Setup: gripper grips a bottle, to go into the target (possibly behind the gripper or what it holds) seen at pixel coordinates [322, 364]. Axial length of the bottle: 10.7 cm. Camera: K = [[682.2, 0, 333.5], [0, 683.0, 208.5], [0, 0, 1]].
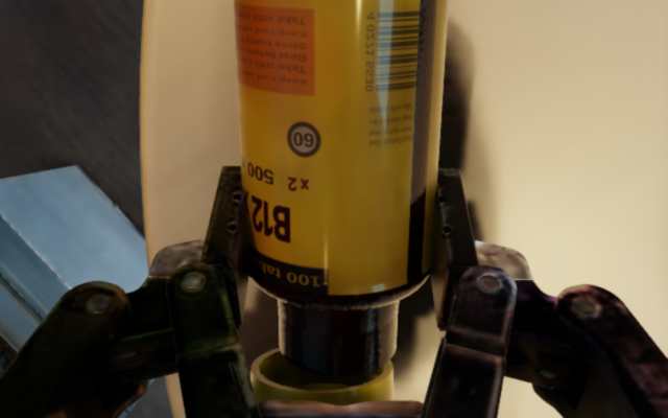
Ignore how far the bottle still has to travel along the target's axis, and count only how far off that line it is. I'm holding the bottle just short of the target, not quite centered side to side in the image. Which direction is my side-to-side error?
Rightward.
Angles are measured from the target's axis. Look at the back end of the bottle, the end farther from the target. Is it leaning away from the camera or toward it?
Toward it
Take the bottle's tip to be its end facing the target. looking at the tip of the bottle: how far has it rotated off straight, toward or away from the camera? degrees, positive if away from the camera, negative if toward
+13°
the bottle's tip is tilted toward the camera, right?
no
